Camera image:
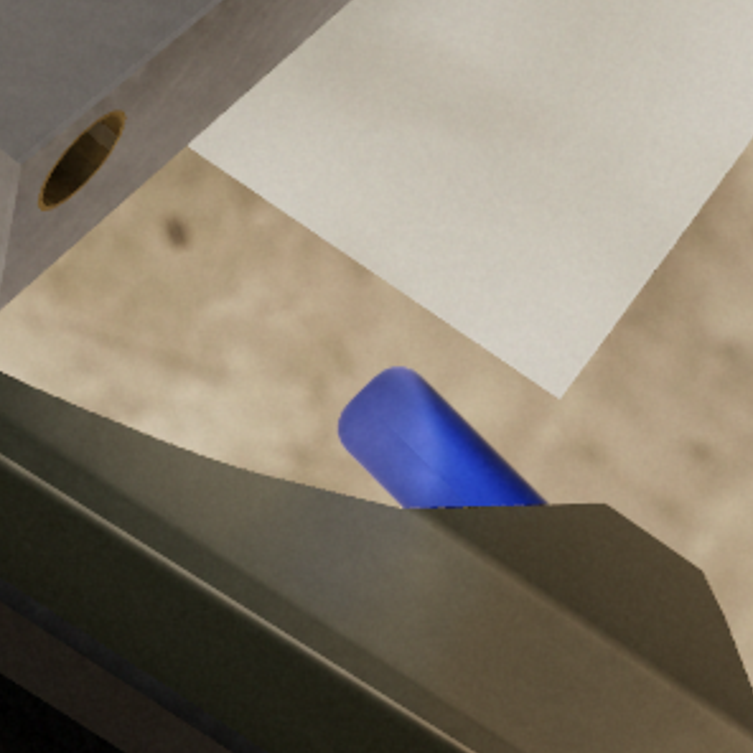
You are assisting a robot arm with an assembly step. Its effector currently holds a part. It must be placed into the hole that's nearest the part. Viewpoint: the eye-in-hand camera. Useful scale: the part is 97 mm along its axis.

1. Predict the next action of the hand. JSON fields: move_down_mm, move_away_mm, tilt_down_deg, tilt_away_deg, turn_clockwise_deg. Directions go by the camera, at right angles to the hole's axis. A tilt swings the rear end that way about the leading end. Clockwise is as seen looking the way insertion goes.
{"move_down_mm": 0.0, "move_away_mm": -2.7, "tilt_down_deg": -4, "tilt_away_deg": 0, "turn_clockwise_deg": 0}
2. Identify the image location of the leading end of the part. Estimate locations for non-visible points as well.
(359, 390)
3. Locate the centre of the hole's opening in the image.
(82, 160)
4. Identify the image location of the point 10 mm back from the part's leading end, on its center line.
(436, 464)
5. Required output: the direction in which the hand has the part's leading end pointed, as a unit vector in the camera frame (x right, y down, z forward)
[-0.73, -0.67, 0.16]
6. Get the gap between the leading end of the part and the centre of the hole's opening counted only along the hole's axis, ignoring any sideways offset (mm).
34.5
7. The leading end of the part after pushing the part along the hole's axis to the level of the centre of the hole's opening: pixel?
(88, 165)
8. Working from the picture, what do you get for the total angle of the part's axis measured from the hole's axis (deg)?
4
